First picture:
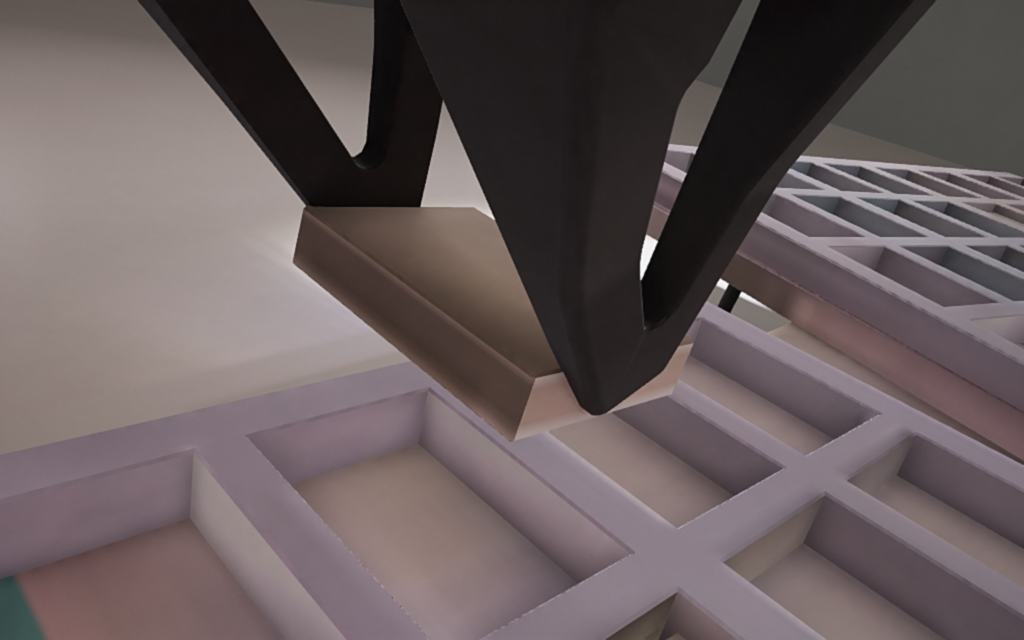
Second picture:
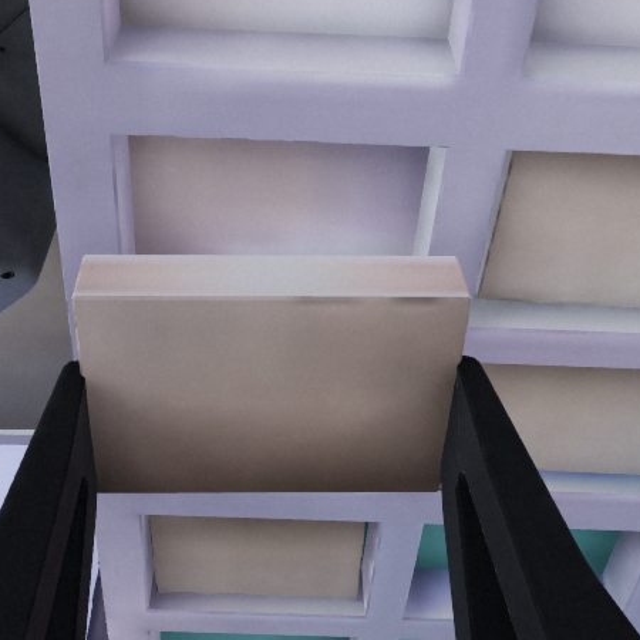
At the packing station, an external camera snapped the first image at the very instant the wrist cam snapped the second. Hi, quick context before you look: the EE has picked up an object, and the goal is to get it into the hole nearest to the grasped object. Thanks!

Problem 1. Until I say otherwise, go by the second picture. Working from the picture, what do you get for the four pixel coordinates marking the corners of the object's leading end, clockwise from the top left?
(82, 252), (457, 254), (428, 443), (103, 444)
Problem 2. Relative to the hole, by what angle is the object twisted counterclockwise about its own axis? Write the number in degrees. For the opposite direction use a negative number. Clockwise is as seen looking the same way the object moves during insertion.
1
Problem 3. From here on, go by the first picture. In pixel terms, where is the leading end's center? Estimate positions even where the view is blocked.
(479, 328)
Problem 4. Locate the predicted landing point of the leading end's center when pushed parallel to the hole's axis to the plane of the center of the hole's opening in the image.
(444, 487)
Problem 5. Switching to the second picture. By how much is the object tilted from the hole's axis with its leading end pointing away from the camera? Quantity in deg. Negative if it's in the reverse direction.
4
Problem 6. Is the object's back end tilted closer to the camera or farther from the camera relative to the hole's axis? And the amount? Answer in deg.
Closer, 4 deg
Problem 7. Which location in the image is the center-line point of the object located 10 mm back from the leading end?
(270, 403)
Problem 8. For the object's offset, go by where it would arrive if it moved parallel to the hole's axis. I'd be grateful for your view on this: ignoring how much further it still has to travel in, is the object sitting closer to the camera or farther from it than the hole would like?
closer
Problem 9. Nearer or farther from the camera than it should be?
nearer
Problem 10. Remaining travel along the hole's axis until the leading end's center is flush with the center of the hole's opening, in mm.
31.5 mm
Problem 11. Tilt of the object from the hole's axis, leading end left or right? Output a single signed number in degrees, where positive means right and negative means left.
-2
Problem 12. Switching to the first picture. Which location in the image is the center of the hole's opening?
(436, 493)
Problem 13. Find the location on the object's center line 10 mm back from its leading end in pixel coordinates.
(497, 272)
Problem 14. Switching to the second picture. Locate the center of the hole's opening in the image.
(275, 237)
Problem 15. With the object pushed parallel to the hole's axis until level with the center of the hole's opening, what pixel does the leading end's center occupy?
(272, 226)
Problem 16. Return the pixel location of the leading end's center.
(269, 355)
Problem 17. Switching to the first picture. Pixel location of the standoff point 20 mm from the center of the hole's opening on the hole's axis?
(457, 395)
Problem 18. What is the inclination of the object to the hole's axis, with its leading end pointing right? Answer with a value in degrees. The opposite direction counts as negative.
-4
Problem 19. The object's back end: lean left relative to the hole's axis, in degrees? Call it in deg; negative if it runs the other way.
-4
